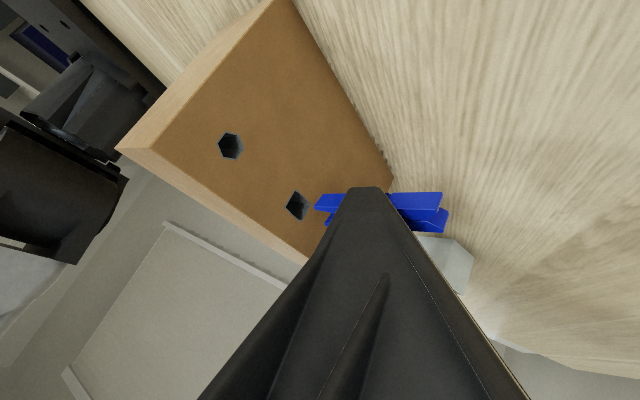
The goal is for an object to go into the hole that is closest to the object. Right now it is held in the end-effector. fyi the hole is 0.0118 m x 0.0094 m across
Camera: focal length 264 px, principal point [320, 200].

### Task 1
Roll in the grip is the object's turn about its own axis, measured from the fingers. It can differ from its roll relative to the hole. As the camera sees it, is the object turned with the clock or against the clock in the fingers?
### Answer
with

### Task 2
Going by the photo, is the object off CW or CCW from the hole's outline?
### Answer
It's off 16.5° CW.

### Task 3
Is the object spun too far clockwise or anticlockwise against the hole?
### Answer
clockwise

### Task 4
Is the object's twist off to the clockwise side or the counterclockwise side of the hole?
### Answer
clockwise

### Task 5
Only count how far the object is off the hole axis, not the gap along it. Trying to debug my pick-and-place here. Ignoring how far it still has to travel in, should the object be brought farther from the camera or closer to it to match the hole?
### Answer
Farther

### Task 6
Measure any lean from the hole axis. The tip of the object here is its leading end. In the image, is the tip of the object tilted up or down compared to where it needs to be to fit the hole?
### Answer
down

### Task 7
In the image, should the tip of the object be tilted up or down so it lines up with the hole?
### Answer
up
